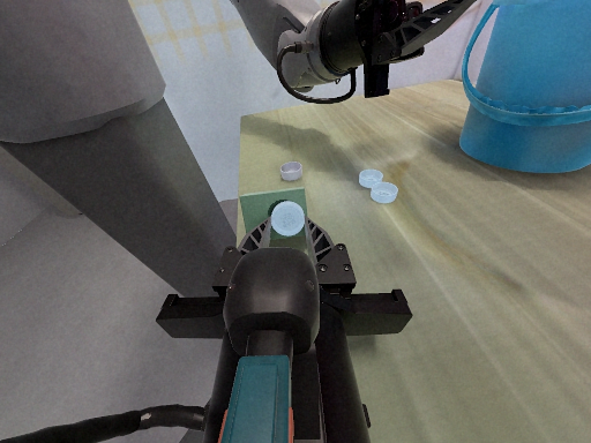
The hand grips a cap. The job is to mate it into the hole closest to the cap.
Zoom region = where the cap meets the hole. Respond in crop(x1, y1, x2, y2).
crop(240, 150, 360, 270)
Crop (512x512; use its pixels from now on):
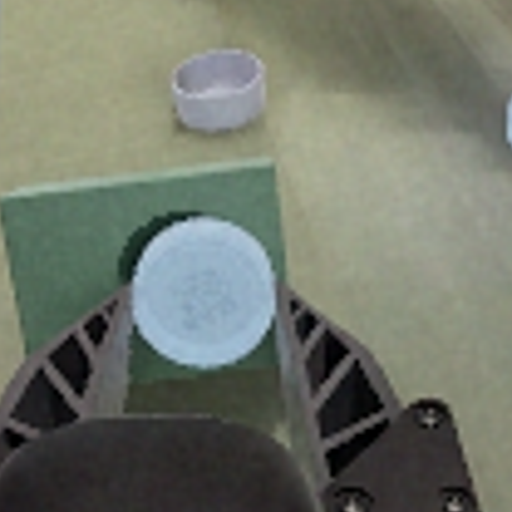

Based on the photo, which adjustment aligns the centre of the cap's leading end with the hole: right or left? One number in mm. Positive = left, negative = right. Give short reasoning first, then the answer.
Leading end at (204, 285), hole at (185, 280)
Gap along the axis ≈ 5.3 mm
Pushed straight in, it lands at (205, 281)
Its miss has a component of 20.1 px right
Scale that way ≈ 4.12 px/mm
Offset = 20.1 / 4.12 = 4.9 mm
Answer: 4.9

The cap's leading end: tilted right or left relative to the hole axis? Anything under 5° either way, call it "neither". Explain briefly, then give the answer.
Leading end at (204, 285)
10 mm back along its center line: (203, 298)
If it were straight, that would be at (204, 295)
The difference has a component of 1.1 px left
At about 4.45 px/mm, that's 1.1 / 4.45 = 0.2 mm
Its rear end leans asin(0.2 / 10) = 1° that way, so its leading end points right
Answer: neither
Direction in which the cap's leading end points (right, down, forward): [0.00, -0.31, 0.95]
